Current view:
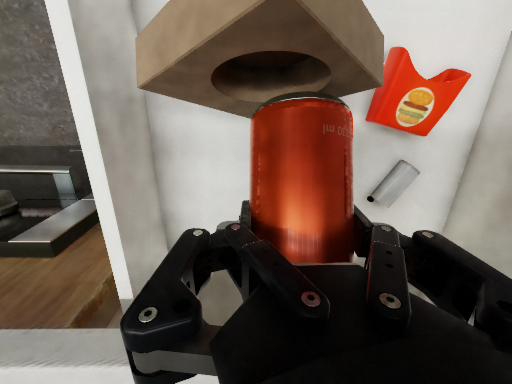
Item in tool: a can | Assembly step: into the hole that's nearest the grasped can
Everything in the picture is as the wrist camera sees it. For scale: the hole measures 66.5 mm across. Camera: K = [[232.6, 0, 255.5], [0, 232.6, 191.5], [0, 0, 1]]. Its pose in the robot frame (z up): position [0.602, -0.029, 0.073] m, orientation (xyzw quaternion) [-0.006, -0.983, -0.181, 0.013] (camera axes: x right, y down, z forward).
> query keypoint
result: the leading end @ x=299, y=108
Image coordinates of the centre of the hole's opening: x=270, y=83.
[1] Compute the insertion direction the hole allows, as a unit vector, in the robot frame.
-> [-0.01, -0.95, -0.31]
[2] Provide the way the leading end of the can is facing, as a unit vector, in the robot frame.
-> [-0.02, -0.92, -0.38]
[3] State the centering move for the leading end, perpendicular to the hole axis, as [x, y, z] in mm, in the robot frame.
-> [21.3, -6.7, 20.0]
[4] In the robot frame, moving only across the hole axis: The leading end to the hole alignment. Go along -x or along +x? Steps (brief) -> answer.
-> Move right ≈ -17.8 mm, along [-0.99, -0.04, 0.15]
Move farther from the camera ≈ -24.1 mm, along [-0.15, 0.31, -0.94]
x: -17.8 × -0.99 + -24.1 × -0.15 = 21.2 mm
Answer: +x
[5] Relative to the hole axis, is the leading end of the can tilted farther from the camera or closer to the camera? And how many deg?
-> 4 degrees farther
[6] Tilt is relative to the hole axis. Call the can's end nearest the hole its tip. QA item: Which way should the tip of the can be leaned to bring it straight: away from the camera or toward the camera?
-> The tip should be leaned 4° toward the camera.
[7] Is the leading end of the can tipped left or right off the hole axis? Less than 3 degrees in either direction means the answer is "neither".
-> neither
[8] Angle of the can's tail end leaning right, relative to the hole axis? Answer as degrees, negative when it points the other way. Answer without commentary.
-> 0
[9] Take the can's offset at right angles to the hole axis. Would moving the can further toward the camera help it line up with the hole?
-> Yes
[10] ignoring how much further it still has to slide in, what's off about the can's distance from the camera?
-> it's too far
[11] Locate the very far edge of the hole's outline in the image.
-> x=273, y=102
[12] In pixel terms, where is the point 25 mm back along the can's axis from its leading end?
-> x=299, y=145
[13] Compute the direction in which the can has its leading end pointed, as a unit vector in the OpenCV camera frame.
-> [0.00, -1.00, 0.03]
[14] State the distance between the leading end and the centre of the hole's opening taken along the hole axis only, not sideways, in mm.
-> 8.0
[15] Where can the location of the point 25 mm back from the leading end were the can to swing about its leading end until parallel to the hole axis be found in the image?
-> x=299, y=146
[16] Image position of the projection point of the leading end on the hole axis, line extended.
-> x=270, y=97
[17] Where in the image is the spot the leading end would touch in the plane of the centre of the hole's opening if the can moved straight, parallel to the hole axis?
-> x=299, y=96
